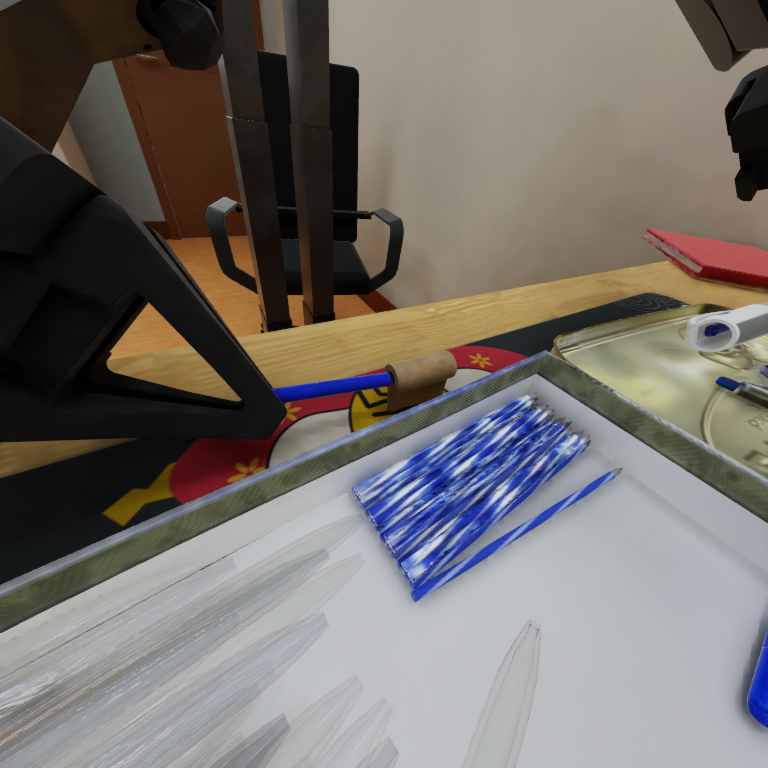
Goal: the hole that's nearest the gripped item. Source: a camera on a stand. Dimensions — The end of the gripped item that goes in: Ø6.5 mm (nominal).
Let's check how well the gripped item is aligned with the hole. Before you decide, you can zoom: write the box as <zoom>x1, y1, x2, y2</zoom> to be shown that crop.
<zoom>300, 330, 400, 430</zoom>
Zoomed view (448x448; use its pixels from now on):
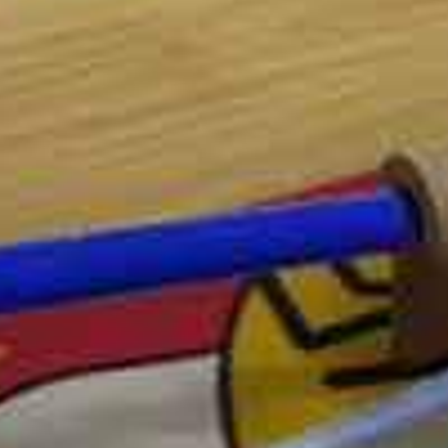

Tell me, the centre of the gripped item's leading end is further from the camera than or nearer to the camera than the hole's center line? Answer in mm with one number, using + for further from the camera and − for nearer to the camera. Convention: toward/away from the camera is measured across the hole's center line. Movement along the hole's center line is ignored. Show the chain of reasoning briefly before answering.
Leading end at (396, 220), hole at (408, 220)
Gap along the axis ≈ 3.3 mm
Pushed straight in, it lands at (423, 213)
Its miss has a component of 16.2 px nearer to the camera
Scale that way ≈ 4.05 px/mm
Offset = 16.2 / 4.05 = 4.0 mm
Answer: -4.0

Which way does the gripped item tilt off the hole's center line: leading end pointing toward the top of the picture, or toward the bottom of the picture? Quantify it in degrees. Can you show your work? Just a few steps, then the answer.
Leading end at (396, 220)
30 mm back along its center line: (119, 262)
If it were straight, that would be at (124, 291)
The difference has a component of 29.0 px toward the top of the picture
At about 10.36 px/mm, that's 29.0 / 10.36 = 2.8 mm
Its back end leans asin(2.8 / 30) = 5° that way, so its leading end points toward the bottom of the picture
Answer: Down, 5°

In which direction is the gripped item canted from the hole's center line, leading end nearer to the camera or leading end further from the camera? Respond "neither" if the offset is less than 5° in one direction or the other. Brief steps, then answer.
If it were straight, the gripped item would be seen about 65° from end-on
It's seen about 64° from end-on
Its back end leans 65 - 64 = 1° nearer to the camera, so its leading end points further from the camera
Answer: neither
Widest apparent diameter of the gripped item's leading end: 61 px
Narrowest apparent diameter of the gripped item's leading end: 27 px
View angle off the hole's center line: 64°
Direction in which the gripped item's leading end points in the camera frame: [0.90, -0.14, 0.42]
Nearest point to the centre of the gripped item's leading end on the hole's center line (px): (381, 227)
